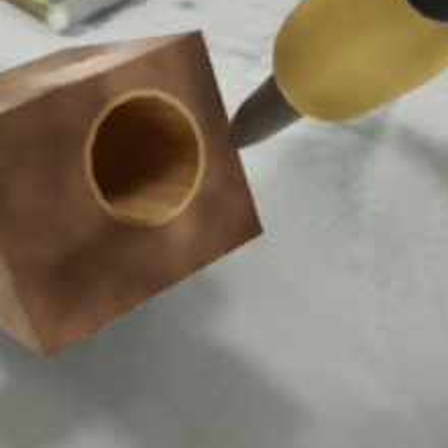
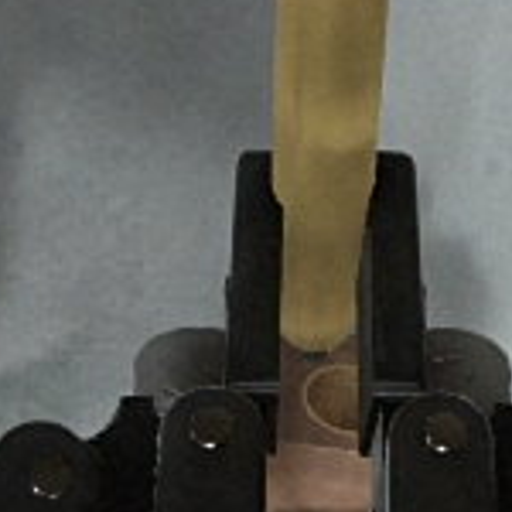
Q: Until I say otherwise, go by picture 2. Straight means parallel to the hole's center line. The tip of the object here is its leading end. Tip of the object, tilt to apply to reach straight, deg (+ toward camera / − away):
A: 25°

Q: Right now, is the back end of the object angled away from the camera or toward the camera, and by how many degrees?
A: Toward the camera, 25 degrees

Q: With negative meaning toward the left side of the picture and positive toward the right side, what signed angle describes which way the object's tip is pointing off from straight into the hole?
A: +3°

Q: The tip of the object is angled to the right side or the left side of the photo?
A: It is angled to the right side.

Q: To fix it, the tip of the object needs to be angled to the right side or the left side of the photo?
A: It needs to be angled to the left side.

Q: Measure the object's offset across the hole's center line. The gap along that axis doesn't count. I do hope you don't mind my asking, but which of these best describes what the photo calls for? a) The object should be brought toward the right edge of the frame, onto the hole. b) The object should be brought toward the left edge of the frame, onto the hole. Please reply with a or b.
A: a

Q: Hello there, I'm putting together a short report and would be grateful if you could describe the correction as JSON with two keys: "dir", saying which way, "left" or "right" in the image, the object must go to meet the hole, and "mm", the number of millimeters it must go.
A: {"dir": "right", "mm": 8.7}

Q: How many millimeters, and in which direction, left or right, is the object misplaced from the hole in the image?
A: 8.7 mm, left
